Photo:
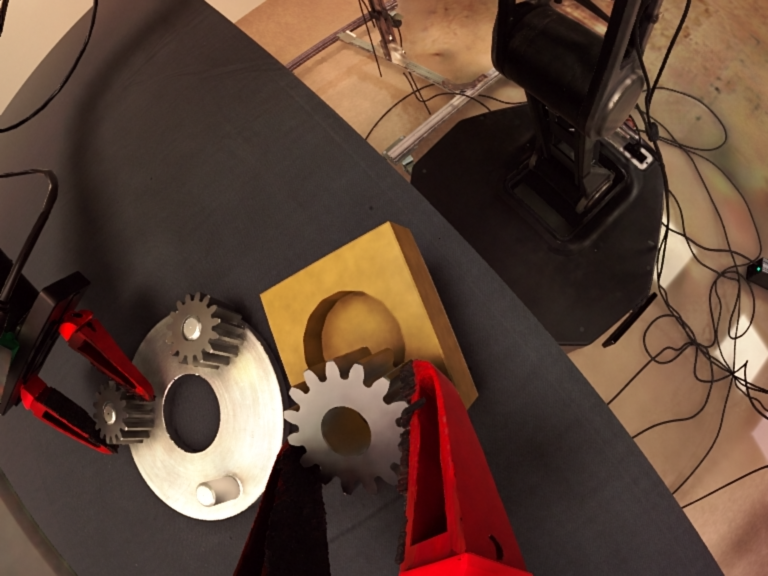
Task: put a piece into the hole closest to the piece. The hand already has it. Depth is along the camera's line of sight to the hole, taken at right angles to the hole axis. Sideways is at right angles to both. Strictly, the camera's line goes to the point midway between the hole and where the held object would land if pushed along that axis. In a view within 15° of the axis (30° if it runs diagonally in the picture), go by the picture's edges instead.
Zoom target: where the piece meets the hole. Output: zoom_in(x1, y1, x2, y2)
zoom_in(200, 206, 570, 576)
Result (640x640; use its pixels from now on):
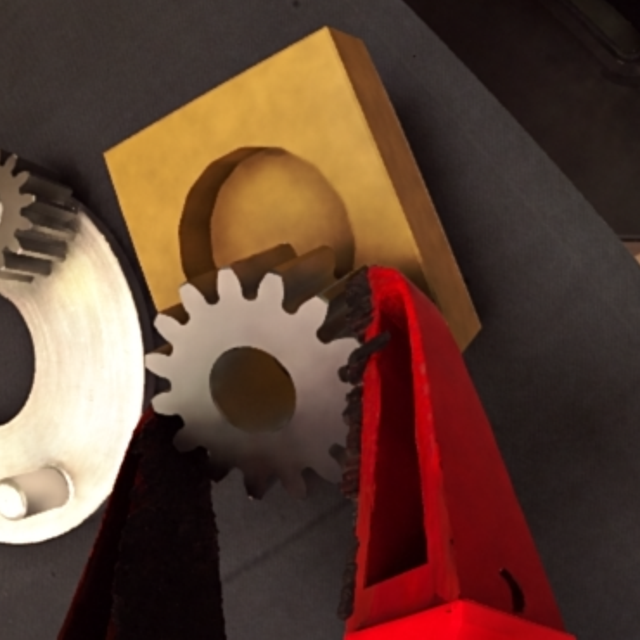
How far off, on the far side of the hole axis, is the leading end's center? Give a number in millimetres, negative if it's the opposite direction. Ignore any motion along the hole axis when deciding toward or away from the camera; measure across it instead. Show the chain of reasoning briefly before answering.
Leading end at (306, 347), hole at (260, 247)
Gap along the axis ≈ 9.6 mm
Pushed straight in, it lands at (326, 335)
Its miss has a component of 25.8 px nearer to the camera
Scale that way ≈ 4.1 px/mm
Offset = 25.8 / 4.1 = 6.3 mm
Answer: -6.3
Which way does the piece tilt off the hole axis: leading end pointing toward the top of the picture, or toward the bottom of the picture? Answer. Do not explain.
Up
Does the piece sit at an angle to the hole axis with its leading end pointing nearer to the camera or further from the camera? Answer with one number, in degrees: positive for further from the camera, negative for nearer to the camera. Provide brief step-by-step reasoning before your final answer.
If it were straight, the piece would be seen about 31° from end-on
It's seen about 28° from end-on
Its tail end leans 31 - 28 = 3° nearer to the camera, so its leading end points further from the camera
Answer: 3
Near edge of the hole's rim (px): (345, 206)
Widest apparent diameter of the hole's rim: 201 px
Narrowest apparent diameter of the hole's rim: 173 px
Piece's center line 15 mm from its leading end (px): (276, 371)
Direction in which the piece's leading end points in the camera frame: [0.34, -0.01, 0.94]
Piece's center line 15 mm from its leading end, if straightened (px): (269, 369)
